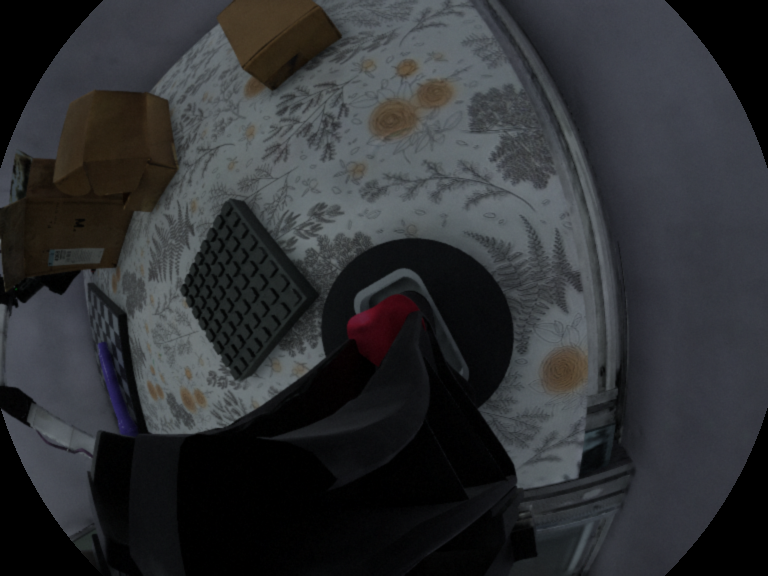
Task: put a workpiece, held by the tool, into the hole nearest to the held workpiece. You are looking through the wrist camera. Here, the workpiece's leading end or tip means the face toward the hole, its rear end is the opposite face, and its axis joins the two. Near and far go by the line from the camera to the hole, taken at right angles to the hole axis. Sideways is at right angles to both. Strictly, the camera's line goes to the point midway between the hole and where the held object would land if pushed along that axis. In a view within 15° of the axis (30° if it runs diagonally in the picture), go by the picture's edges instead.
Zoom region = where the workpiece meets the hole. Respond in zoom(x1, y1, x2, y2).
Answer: zoom(320, 230, 550, 460)
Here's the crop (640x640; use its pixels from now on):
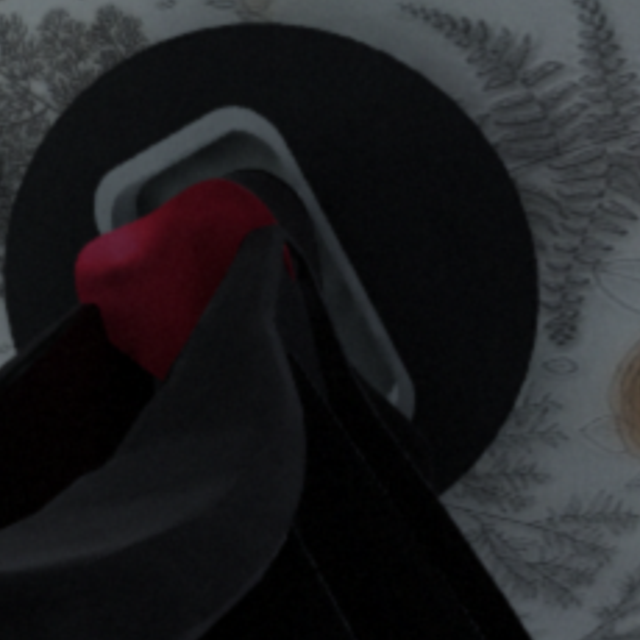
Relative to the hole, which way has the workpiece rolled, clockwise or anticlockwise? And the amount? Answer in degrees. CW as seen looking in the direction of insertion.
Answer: 0°
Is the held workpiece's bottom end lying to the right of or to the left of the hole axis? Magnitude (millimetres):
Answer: Right, 10 mm
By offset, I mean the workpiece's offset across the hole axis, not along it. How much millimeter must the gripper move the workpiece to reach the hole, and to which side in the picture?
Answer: 10 mm to the left
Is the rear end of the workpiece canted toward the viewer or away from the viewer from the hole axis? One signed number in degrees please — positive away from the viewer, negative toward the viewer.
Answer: -5
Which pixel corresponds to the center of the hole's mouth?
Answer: (253, 310)
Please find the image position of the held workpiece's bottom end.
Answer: (271, 377)
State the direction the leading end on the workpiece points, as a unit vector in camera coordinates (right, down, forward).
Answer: [0.26, -0.02, 0.97]
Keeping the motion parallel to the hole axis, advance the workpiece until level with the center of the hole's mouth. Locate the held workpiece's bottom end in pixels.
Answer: (294, 331)
